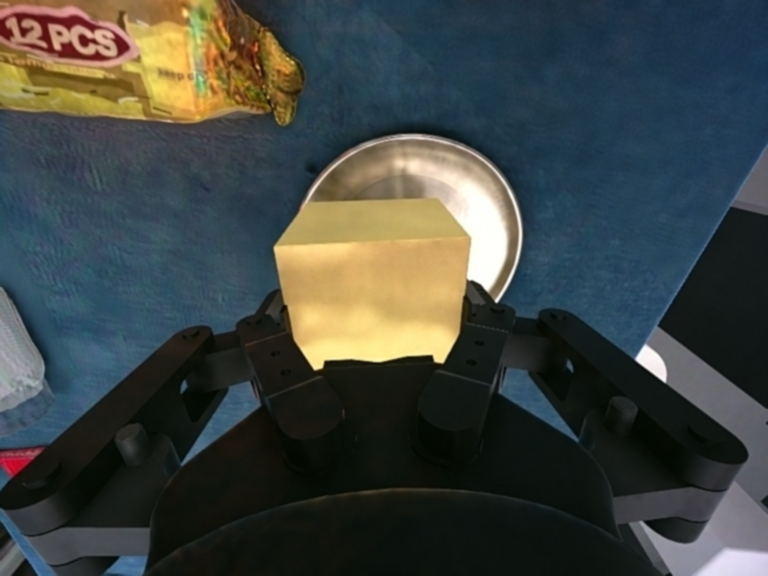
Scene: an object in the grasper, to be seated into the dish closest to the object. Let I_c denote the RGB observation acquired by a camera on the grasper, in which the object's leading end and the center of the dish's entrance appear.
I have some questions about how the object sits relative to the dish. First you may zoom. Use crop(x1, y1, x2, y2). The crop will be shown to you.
crop(100, 0, 570, 470)
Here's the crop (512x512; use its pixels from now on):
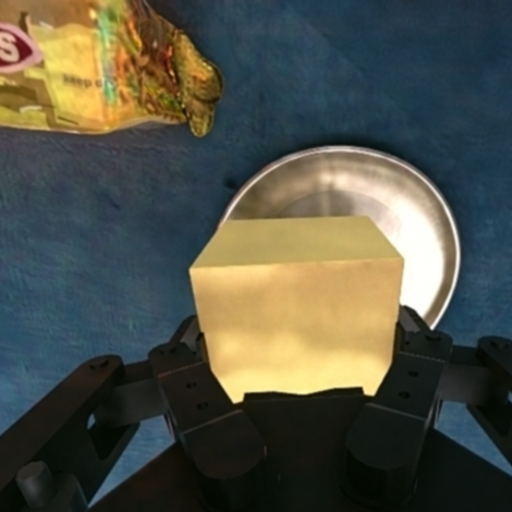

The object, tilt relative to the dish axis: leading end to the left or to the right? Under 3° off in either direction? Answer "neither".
Left

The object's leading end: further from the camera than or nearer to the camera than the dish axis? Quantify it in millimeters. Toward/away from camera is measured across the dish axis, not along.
1.3 mm nearer
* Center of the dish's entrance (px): (334, 282)
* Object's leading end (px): (299, 283)
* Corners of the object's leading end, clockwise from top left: (223, 220), (368, 215), (362, 335), (240, 341)
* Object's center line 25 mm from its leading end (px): (300, 303)
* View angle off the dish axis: 22°
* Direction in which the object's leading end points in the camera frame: [-0.05, -0.46, 0.89]
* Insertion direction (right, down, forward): [0.02, -0.46, 0.89]
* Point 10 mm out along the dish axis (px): (335, 289)
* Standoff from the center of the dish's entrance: 3.2 mm
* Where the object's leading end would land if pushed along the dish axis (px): (299, 280)
